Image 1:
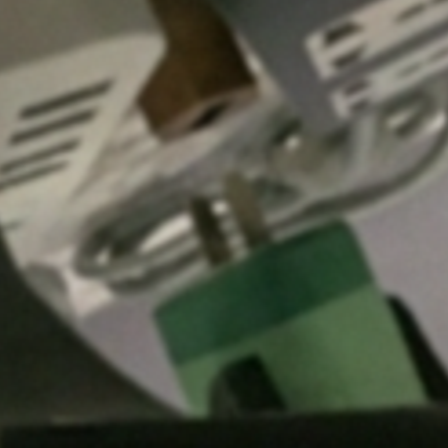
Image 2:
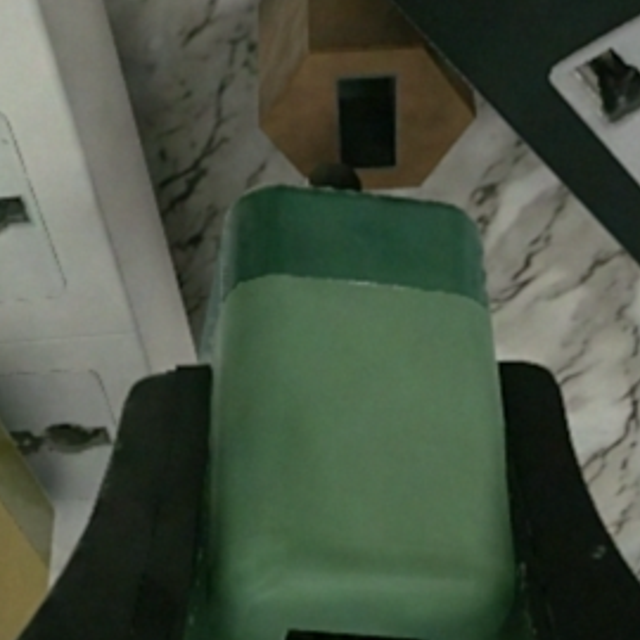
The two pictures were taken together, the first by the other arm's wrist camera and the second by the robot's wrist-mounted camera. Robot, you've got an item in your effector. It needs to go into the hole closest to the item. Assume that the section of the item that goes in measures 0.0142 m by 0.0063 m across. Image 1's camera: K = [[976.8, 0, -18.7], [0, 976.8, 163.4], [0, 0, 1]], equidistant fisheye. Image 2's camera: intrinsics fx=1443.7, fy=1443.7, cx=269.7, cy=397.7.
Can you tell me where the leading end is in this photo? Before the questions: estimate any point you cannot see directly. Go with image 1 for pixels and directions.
(211, 184)
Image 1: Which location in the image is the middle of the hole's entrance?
(209, 116)
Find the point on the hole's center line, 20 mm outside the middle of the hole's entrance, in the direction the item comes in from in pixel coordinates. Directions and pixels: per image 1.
(250, 207)
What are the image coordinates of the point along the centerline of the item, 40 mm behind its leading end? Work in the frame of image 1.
(291, 376)
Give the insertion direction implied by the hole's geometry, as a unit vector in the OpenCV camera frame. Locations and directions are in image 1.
[-0.36, -0.90, 0.26]
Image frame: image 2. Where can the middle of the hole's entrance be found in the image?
(367, 124)
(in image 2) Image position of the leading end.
(323, 204)
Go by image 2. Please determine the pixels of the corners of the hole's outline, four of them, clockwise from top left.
(337, 79), (396, 76), (395, 166), (340, 169)
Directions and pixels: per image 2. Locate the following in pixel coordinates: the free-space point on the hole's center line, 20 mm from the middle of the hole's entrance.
(375, 244)
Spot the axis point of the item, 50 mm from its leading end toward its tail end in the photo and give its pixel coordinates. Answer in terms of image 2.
(331, 577)
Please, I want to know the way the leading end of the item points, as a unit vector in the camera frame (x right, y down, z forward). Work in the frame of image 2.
[0.00, -0.81, 0.59]
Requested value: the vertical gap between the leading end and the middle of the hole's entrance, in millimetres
13.0 mm
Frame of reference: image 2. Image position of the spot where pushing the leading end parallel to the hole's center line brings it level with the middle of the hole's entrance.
(320, 128)
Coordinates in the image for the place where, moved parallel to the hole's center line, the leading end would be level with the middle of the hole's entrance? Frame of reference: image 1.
(184, 124)
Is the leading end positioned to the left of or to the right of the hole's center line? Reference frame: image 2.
left
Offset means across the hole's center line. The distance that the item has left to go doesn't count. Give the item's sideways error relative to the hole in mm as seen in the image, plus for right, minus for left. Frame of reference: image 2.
-5.8 mm
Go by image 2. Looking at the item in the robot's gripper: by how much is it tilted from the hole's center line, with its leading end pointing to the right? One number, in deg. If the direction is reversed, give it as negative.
0
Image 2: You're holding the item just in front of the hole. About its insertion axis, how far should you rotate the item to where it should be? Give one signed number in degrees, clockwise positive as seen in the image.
-13°
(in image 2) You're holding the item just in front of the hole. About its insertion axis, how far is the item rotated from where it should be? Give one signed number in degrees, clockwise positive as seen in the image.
+13°
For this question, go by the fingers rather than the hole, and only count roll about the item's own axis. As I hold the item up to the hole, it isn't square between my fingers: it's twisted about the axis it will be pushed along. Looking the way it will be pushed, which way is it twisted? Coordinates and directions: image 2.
Clockwise
